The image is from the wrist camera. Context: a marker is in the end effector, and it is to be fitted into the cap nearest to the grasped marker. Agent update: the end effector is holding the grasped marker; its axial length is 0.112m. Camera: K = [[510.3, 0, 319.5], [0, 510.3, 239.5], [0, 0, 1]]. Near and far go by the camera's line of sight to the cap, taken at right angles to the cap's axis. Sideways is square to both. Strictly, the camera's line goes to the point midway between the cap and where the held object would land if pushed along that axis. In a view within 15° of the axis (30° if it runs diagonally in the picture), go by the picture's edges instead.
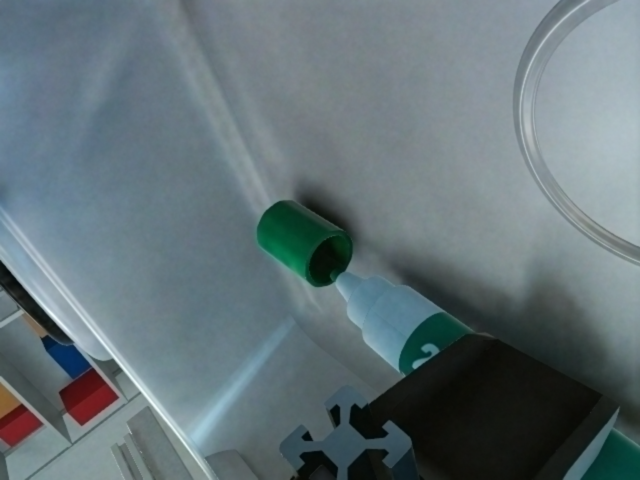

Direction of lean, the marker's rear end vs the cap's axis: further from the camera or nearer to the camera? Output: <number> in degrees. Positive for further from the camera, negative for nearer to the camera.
-1

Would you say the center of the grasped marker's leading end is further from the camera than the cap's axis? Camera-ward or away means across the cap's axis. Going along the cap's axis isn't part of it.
yes

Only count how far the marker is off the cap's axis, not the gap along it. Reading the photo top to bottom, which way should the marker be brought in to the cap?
Toward the top

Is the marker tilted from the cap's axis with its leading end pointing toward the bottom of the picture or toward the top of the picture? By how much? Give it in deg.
up, 3°

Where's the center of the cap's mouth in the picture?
x=330, y=259

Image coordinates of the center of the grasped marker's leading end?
x=334, y=273

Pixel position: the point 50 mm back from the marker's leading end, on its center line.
x=481, y=388

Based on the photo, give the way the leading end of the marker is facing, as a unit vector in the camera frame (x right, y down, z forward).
[-0.59, -0.43, 0.68]

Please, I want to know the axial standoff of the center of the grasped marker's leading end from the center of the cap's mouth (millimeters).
0.8 mm

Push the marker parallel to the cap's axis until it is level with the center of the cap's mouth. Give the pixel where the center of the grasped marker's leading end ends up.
x=332, y=271

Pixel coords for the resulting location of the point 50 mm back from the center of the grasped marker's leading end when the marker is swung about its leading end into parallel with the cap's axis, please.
x=489, y=379
